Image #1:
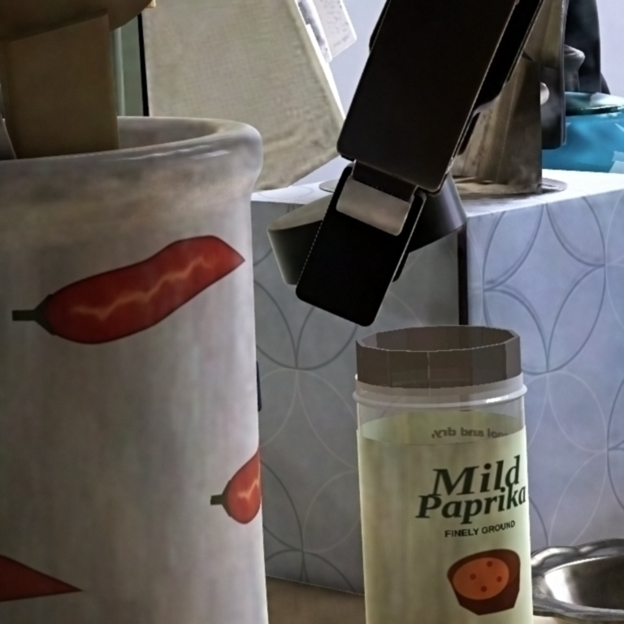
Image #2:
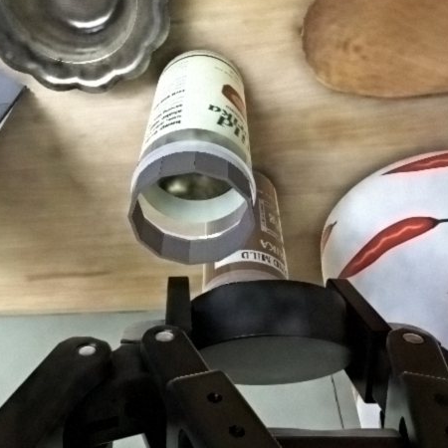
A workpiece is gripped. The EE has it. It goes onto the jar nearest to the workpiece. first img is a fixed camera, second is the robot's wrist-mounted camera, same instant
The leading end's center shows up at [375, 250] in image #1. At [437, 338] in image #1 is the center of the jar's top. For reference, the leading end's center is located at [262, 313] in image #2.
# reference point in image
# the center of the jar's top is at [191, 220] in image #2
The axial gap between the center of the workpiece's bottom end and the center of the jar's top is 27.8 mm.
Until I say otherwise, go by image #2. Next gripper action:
Tilt the workpiece's rear end 2° left and 17° to the near side, pivoting on its leading end. Move the workpiece 23.3 mm left and 15.0 mm to the near side. Then push it straight on.
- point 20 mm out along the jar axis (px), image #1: [434, 266]
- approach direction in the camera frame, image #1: [0.05, 0.99, 0.15]
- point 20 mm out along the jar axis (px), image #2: [188, 262]
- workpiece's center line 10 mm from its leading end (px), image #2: [266, 345]
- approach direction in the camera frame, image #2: [0.06, -0.56, 0.82]
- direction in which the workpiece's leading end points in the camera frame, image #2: [0.00, -0.78, 0.63]
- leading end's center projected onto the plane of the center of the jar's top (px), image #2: [256, 250]
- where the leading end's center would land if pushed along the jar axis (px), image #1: [380, 354]

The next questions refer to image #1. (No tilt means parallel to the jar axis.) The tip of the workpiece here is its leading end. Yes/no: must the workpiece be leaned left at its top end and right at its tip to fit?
no

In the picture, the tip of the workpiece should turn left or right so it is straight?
left
